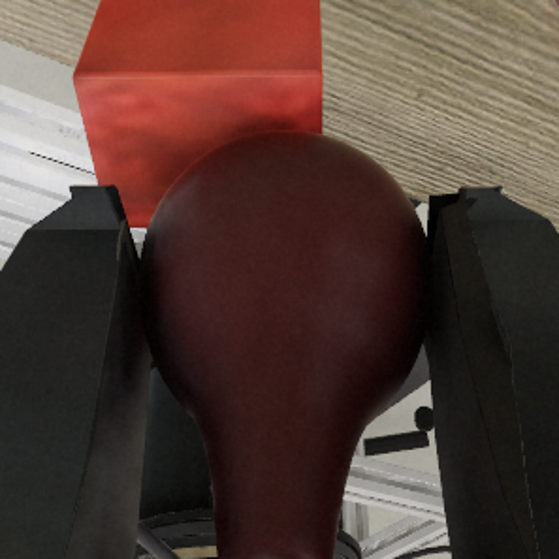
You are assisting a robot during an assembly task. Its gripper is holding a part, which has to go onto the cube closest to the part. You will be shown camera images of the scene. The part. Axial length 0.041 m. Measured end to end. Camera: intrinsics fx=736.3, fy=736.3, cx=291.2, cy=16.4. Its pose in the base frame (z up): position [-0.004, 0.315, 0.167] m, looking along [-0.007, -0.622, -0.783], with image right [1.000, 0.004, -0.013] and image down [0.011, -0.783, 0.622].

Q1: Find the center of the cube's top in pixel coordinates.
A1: (207, 162)

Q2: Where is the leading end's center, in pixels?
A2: (287, 220)

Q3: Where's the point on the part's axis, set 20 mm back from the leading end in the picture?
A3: (282, 359)

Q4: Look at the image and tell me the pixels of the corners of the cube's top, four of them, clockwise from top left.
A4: (66, 73), (330, 76), (322, 236), (106, 233)

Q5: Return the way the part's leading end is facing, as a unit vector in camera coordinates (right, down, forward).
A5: [0.02, -0.45, 0.89]

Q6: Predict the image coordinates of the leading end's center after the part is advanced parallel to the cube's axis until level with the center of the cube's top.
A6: (288, 190)

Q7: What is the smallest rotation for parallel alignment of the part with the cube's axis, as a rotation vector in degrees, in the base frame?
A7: [12, 1, 0]

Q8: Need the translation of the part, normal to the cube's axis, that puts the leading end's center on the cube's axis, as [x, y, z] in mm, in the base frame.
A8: [-10.1, 5.3, 0.0]

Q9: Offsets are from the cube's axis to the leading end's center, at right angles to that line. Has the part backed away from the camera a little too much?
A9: Yes

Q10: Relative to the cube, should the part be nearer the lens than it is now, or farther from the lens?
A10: Nearer

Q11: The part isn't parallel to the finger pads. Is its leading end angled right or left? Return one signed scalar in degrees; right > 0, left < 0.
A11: 1

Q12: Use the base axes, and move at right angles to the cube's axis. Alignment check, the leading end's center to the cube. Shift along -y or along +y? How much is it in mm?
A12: 5 mm +y

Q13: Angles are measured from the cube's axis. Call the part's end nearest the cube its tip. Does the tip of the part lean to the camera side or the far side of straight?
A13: It leans to the far side, by 12°.

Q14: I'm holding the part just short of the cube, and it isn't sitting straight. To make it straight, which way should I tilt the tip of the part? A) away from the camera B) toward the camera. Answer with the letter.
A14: B

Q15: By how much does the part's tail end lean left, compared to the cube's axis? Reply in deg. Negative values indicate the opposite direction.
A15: 1
